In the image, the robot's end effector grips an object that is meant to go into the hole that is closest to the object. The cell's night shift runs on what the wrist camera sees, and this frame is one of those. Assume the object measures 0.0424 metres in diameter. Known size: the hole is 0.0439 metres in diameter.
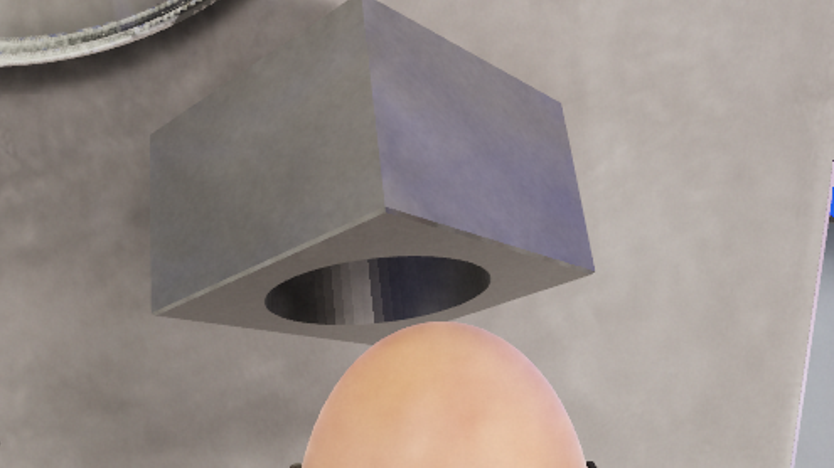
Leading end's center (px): [441, 324]
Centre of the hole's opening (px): [378, 294]
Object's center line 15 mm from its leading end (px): [442, 423]
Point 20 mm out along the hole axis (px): [389, 397]
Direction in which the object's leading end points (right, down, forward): [0.00, -0.93, 0.36]
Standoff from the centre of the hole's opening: 15 mm
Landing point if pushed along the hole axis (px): [429, 234]
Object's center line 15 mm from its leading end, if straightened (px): [454, 422]
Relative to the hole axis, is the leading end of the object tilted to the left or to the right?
Right
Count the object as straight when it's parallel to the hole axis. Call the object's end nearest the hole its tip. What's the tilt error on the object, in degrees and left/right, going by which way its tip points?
7° right
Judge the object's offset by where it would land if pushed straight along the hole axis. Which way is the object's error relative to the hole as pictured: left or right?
Right
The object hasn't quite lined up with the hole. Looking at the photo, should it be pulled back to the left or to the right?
It should be pulled back to the left.
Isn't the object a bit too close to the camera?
Yes
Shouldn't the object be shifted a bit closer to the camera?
No
